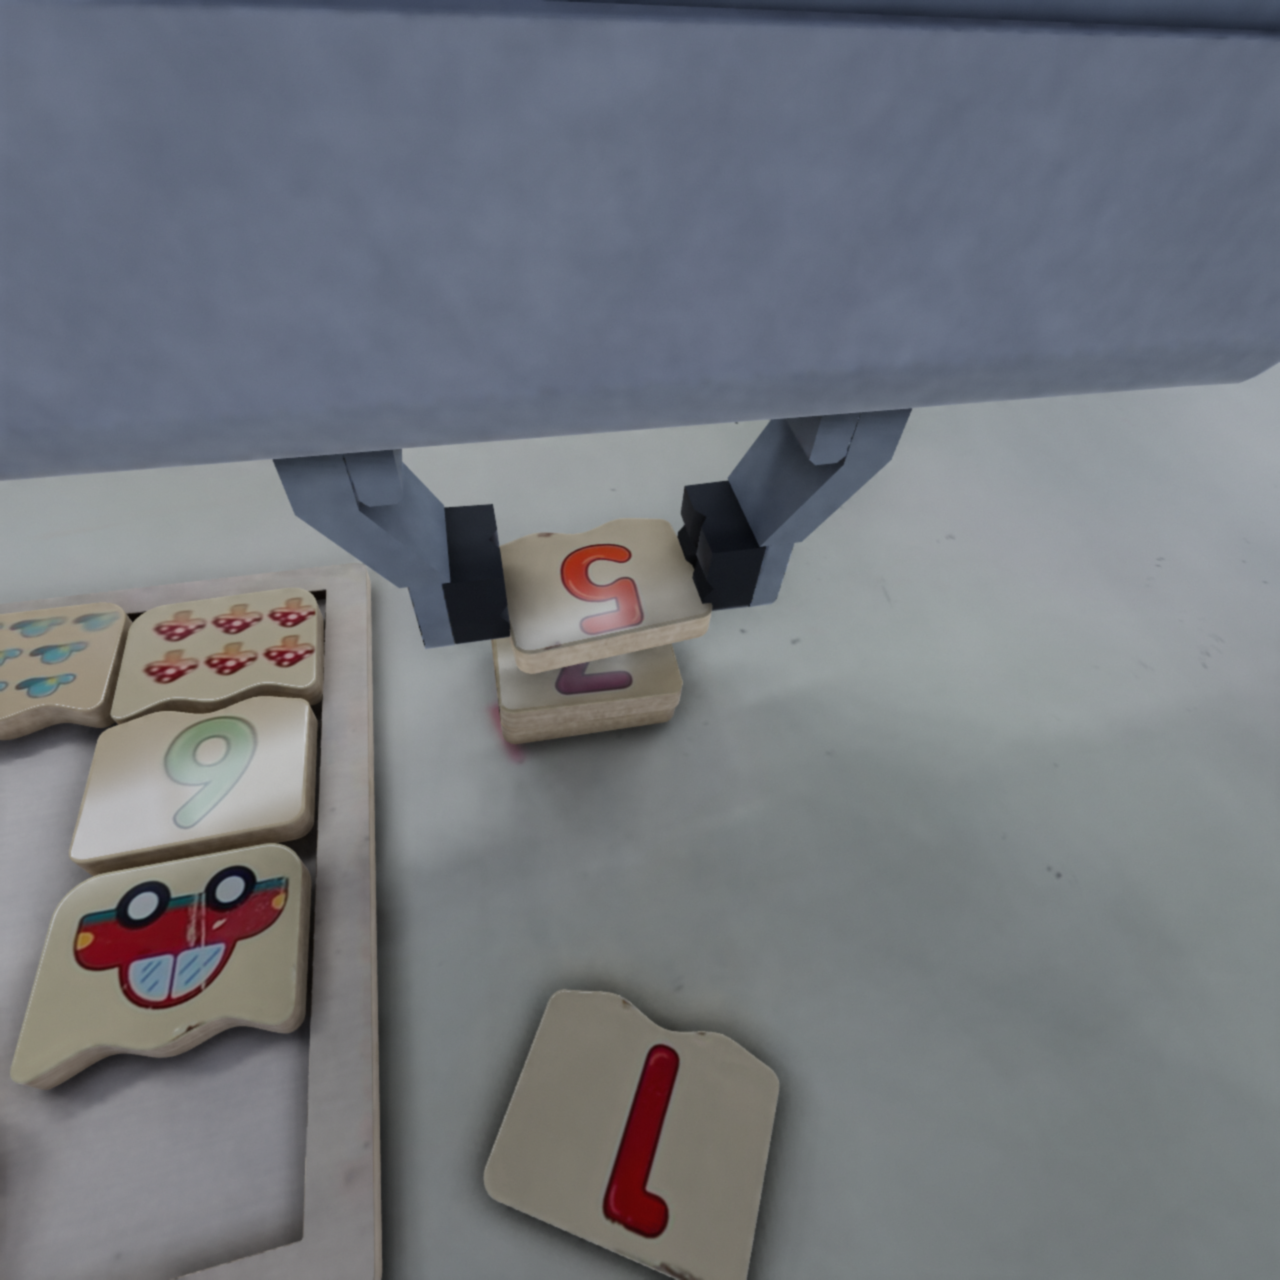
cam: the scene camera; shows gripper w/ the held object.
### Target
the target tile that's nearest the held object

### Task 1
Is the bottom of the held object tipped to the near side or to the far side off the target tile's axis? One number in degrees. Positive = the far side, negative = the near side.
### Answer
1

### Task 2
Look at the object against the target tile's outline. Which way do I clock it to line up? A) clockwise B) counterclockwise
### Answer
A

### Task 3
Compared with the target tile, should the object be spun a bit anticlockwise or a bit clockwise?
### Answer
clockwise

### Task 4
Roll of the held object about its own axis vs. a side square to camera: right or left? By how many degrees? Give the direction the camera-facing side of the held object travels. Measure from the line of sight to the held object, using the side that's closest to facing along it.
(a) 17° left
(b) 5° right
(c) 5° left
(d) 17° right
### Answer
d

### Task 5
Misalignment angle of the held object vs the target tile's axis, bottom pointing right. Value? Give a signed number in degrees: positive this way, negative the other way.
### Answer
0

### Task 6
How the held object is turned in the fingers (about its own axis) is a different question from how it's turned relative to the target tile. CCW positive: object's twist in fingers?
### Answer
+6°

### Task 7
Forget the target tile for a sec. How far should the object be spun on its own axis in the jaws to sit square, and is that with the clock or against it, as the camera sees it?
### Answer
6 degrees with the clock

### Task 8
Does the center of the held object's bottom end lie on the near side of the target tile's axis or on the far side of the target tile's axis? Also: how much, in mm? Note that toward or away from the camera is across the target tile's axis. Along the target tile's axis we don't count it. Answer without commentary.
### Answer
0.5 mm to the far side

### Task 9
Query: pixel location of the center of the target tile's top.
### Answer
(584, 645)

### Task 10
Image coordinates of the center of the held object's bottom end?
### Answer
(597, 598)

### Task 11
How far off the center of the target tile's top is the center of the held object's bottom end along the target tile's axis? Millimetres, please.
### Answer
13.4 mm

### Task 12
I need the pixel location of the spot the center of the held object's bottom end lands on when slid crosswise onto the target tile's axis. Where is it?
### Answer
(584, 599)

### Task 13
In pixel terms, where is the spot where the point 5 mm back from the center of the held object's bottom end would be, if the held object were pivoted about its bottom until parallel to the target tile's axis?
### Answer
(597, 579)

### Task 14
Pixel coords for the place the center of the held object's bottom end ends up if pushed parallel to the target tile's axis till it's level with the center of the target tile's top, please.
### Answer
(596, 643)
